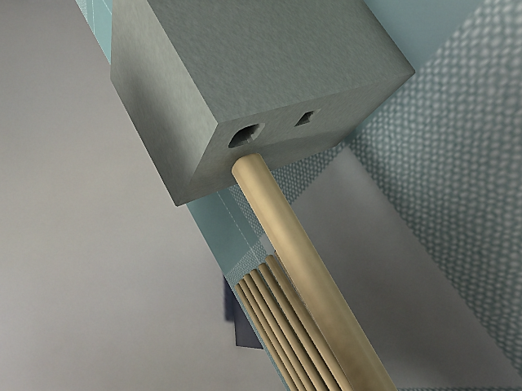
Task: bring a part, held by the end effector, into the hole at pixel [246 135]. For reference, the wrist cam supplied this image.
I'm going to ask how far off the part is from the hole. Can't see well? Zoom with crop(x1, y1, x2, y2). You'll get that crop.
crop(150, 70, 400, 320)
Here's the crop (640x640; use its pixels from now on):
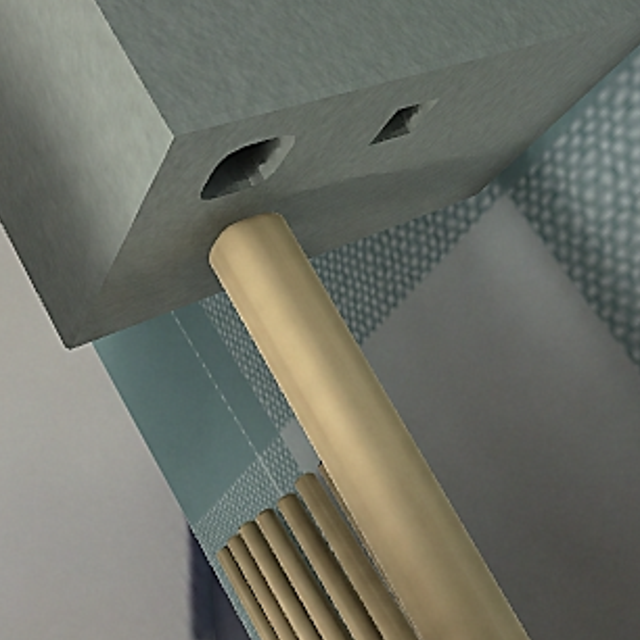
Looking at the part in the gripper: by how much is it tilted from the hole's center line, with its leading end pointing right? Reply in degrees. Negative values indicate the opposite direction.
0
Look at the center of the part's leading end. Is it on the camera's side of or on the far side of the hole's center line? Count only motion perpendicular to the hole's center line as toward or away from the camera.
Far side
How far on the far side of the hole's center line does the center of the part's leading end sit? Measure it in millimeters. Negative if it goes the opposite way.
+8
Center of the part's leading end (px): [241, 232]
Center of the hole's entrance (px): [247, 168]
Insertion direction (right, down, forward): [-0.49, -0.85, 0.19]
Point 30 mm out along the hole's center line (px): [482, 564]
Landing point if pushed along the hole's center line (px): [233, 217]
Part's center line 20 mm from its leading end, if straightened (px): [374, 462]
